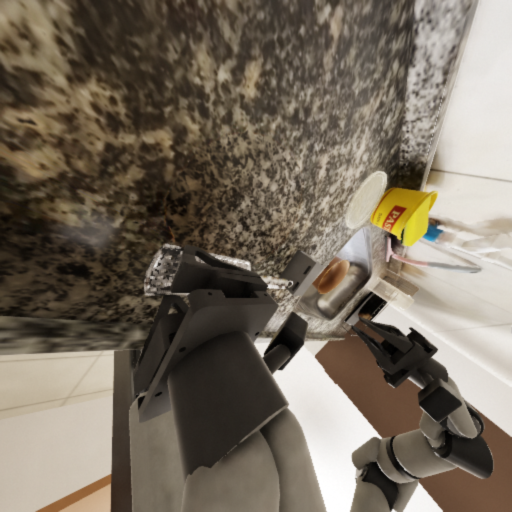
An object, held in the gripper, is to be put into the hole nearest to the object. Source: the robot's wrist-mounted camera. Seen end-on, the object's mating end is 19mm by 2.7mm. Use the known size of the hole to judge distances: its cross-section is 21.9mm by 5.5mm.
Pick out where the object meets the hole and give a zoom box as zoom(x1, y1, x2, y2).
zoom(240, 240, 340, 340)
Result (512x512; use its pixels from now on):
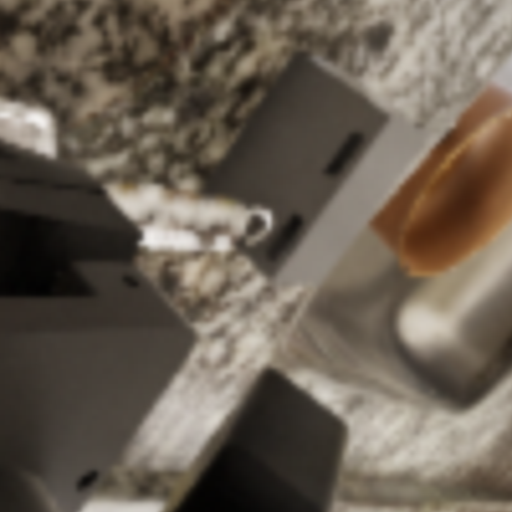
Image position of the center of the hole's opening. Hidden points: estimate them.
(284, 237)
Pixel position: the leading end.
(268, 228)
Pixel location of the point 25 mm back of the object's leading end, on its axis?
(229, 224)
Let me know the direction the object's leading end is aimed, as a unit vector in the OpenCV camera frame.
[0.71, 0.18, 0.68]
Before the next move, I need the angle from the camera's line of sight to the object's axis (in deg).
33
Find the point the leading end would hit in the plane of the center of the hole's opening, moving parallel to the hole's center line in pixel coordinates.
(285, 231)
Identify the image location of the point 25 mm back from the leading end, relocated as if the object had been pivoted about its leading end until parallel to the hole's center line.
(231, 223)
